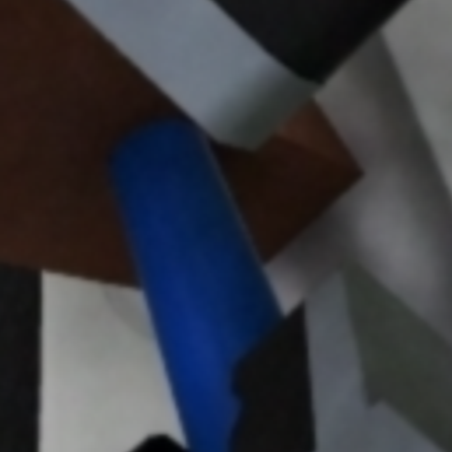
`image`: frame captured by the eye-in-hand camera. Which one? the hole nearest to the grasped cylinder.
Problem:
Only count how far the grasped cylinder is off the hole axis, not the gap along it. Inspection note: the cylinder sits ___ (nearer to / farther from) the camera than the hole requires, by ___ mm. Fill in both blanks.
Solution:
Nearer to, 3.9 mm
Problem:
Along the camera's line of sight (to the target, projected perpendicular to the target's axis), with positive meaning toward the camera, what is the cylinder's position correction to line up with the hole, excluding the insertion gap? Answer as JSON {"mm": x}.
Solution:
{"mm": -3.9}
